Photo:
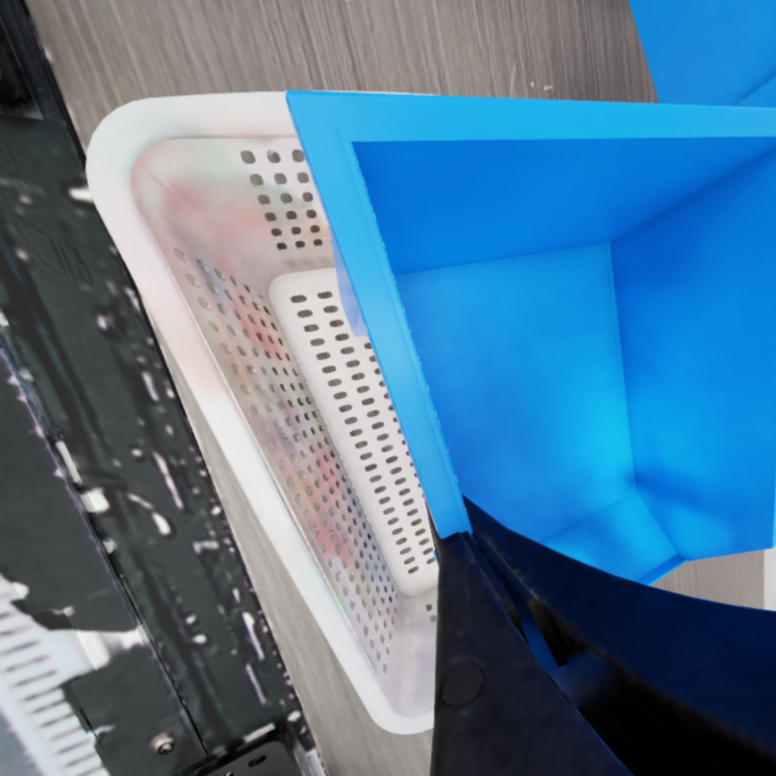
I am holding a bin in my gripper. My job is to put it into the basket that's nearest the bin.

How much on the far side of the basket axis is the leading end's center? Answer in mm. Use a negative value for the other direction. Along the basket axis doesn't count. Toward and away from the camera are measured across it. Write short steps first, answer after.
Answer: Leading end at (531, 414), basket at (498, 429)
Gap along the axis ≈ 13.0 mm
Pushed straight in, it lands at (521, 413)
Its miss has a component of 21.6 px to the far side
Scale that way ≈ 1.36 px/mm
Offset = 21.6 / 1.36 = 15.9 mm
Final answer: 15.9
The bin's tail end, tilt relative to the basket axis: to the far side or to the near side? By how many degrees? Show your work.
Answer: If it were straight, the bin would be seen about 31° from end-on
It's seen about 30° from end-on
Its tail end leans 31 - 30 = 1° to the near side, so its leading end points to the far side
Final answer: Near side, 1°
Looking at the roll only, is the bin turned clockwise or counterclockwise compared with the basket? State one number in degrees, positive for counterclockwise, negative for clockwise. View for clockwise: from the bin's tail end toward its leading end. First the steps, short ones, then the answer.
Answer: Across its leading end, its midline runs from (498, 256) to (556, 532)
Matched to the basket, that would run from (495, 256) to (558, 531)
So it's rolled about 1° clockwise
Final answer: -1
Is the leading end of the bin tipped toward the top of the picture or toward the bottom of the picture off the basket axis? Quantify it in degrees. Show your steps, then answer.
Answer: Leading end at (531, 414)
50 mm back along its center line: (579, 426)
If it were straight, that would be at (582, 417)
The difference has a component of 9.7 px toward the bottom of the picture
At about 2.01 px/mm, that's 9.7 / 2.01 = 4.8 mm
Its tail end leans asin(4.8 / 50) = 6° that way, so its leading end points toward the top of the picture
Final answer: Up, 6°
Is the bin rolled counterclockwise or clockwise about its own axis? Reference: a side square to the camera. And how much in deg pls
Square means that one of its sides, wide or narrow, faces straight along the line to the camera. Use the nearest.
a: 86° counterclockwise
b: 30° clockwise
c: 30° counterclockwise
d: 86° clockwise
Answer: c
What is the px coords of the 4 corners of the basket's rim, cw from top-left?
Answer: (81, 130), (589, 133), (663, 548), (403, 736)
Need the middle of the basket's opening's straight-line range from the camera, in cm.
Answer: 21.6 cm
